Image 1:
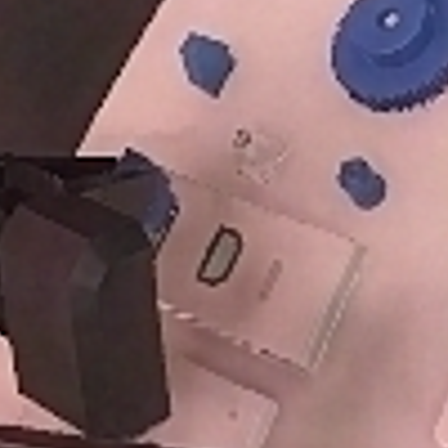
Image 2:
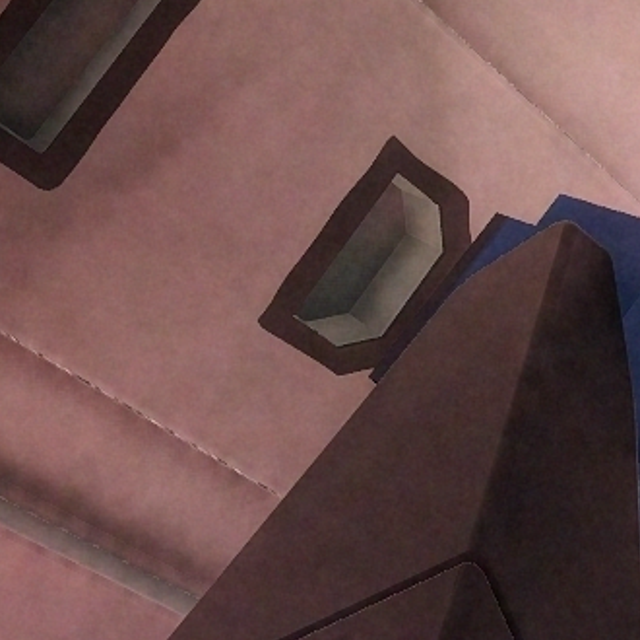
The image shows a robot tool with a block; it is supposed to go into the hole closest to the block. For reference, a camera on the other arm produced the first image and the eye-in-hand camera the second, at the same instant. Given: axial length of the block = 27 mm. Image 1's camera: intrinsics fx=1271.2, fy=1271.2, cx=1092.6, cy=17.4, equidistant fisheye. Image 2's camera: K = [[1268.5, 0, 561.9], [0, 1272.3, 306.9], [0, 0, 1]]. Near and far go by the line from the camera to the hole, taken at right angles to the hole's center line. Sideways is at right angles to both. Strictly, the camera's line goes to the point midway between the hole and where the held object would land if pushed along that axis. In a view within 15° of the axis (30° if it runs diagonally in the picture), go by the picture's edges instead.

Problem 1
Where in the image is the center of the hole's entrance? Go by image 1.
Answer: (221, 257)
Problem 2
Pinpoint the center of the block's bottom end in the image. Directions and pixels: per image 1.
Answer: (162, 214)
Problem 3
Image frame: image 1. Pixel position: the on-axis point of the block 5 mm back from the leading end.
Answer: (155, 207)
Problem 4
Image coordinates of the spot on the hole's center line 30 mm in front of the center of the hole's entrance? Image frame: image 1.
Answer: (179, 220)
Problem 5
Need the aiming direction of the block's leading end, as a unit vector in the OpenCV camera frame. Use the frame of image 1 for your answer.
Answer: [-0.03, 0.58, 0.81]
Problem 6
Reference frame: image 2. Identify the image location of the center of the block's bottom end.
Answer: (467, 322)
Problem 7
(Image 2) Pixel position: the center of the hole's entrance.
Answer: (381, 269)
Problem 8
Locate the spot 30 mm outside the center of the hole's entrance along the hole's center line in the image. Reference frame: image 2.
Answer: (507, 342)
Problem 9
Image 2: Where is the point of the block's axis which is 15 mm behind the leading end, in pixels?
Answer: (556, 369)
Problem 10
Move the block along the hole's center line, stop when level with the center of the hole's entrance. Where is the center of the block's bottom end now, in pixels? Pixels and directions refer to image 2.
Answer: (333, 244)
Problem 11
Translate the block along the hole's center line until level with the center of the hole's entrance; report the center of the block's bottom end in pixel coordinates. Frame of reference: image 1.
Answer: (209, 254)
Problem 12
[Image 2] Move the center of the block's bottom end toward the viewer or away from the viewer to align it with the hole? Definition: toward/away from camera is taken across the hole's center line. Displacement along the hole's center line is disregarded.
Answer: Away
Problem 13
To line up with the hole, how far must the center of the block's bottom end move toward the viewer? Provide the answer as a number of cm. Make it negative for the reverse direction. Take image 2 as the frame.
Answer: -0.61
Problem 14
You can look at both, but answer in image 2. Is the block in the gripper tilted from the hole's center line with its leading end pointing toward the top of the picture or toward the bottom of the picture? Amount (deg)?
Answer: 1° down
